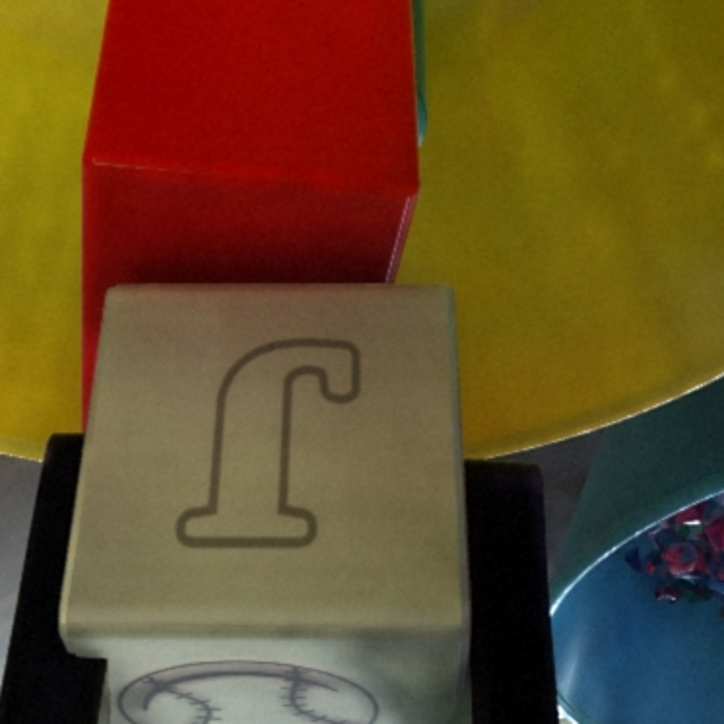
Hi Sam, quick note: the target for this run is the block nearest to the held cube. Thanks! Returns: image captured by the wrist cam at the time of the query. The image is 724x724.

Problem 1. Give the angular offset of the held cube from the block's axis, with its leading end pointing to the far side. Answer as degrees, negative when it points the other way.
-1.0
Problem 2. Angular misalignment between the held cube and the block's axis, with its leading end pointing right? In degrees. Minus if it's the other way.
-0.3
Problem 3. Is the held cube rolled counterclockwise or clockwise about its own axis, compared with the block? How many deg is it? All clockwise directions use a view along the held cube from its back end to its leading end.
9.0° counterclockwise
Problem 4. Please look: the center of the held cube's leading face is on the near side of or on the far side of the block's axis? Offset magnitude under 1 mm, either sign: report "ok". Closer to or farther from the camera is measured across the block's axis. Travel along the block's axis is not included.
Near side
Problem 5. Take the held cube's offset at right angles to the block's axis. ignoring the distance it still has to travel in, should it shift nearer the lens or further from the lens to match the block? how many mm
further from the lens, 5.8 mm
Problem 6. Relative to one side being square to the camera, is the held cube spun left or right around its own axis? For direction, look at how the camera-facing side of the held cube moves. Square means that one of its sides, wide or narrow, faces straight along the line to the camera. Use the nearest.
Left
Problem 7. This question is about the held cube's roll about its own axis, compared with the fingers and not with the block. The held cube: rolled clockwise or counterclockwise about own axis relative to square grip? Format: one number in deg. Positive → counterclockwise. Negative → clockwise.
7.4
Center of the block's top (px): (226, 362)
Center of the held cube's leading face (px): (289, 364)
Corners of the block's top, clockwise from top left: (77, 156), (424, 190), (334, 512), (78, 491)
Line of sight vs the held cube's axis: 59.7°
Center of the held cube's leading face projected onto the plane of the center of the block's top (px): (291, 334)
